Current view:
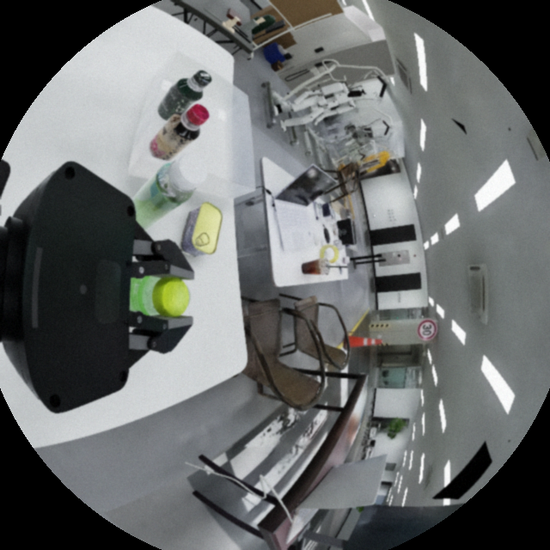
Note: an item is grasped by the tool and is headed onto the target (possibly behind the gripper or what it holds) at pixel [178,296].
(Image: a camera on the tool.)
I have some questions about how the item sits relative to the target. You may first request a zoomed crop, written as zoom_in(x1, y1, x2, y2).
zoom_in(110, 240, 210, 340)
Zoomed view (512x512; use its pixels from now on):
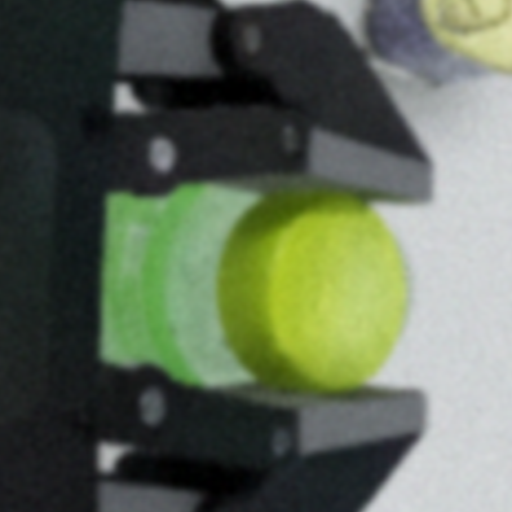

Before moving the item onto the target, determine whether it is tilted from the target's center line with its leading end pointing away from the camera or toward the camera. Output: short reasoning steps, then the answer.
If it were straight, the item would be seen about 26° from end-on
It's seen about 41° from end-on
Its back end leans 41 - 26 = 15° away from the camera, so its leading end points toward the camera
So: Toward

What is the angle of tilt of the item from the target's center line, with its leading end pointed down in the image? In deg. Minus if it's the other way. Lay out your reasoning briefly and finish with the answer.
Leading end at (293,290)
10 mm back along its center line: (336,292)
If it were straight, that would be at (322,290)
The difference has a component of 2.3 px down in the image
At about 6.85 px/mm, that's 2.3 / 6.85 = 0.3 mm
Its back end leans asin(0.3 / 10) = 2° that way, so its leading end points up in the image
So: -2

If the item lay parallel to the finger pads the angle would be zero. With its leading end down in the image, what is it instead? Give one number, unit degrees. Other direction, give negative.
+1

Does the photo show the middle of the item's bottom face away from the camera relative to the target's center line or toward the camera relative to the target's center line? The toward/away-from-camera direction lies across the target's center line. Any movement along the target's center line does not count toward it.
Toward
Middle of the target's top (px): (350,288)
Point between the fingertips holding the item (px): (357,294)
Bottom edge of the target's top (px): (355,365)
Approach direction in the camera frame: [-0.83, 0.09, 0.55]
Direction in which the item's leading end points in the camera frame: [-0.95, 0.05, 0.32]
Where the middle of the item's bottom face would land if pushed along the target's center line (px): (270,291)
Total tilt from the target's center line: 15°
